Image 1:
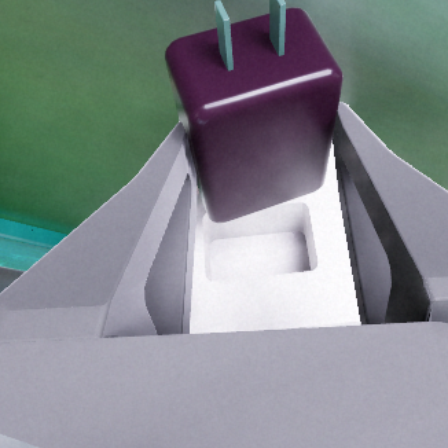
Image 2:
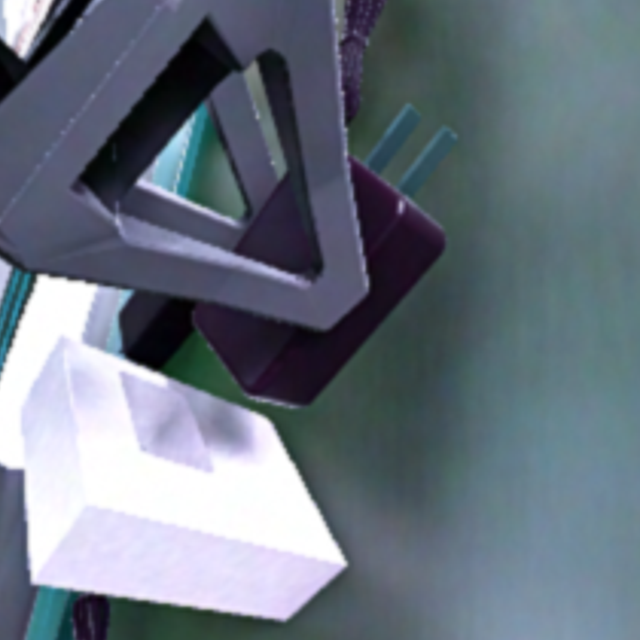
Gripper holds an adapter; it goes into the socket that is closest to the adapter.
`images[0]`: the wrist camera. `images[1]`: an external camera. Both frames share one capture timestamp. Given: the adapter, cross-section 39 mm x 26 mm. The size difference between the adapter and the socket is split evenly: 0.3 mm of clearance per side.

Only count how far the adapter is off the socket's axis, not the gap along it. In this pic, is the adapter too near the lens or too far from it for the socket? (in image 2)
Too far
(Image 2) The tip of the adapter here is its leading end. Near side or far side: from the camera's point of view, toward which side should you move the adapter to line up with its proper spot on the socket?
Near side
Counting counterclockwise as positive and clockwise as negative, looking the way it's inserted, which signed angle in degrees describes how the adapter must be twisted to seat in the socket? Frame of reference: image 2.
-14°
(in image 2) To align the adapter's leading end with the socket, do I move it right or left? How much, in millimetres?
9.2 mm left
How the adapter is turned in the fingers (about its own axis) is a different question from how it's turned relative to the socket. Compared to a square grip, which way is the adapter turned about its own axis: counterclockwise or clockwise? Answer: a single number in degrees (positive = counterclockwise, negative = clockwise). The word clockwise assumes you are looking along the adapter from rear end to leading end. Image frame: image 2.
18
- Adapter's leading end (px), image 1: (256, 177)
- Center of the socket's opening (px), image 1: (258, 240)
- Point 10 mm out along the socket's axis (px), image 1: (258, 228)
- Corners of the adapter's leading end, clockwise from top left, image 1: (193, 163), (292, 131), (321, 191), (216, 228)
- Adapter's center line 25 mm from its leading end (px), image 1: (254, 135)
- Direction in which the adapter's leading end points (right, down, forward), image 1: [0.02, 0.56, 0.83]
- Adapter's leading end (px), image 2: (243, 366)
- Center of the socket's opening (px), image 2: (165, 420)
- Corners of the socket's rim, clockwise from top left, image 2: (117, 369), (185, 395), (216, 475), (140, 452)
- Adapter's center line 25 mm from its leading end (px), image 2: (296, 297)
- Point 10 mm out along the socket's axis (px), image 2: (182, 396)
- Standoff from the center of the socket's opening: 27.4 mm
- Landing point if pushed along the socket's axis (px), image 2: (193, 431)
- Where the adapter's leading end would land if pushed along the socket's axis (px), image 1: (258, 213)
